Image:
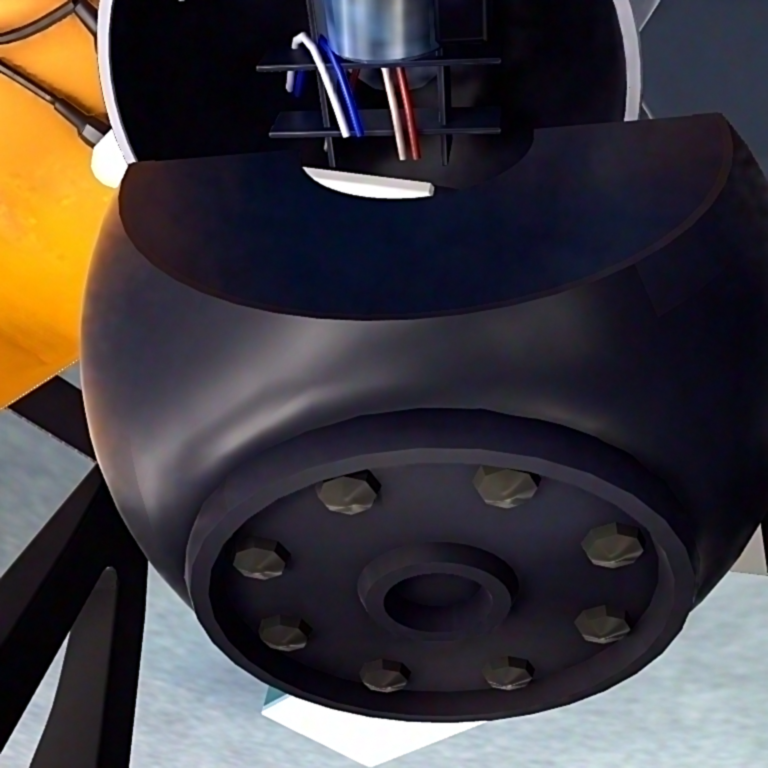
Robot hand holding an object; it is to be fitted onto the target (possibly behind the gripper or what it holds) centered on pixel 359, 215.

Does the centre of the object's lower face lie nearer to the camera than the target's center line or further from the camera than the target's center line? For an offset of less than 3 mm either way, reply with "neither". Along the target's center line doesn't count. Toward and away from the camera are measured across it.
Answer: Nearer

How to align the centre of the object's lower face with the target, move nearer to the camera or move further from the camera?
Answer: Further
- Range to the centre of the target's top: 16.8 cm

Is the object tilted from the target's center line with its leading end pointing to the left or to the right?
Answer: Left

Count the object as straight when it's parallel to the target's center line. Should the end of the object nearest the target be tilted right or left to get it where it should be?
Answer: right

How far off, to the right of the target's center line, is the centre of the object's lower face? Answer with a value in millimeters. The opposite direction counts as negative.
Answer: +18

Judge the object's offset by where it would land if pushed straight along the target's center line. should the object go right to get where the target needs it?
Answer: no

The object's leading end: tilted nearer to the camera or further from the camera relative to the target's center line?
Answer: Further

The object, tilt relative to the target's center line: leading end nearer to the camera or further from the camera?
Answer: Further

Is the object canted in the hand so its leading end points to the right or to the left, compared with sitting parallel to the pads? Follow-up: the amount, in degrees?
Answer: Left, 1°
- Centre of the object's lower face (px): (433, 351)
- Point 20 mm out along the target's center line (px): (341, 273)
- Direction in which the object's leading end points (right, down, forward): [0.03, -0.67, 0.75]
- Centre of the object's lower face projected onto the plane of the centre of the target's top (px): (454, 210)
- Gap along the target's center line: 43 mm
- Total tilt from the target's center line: 6°
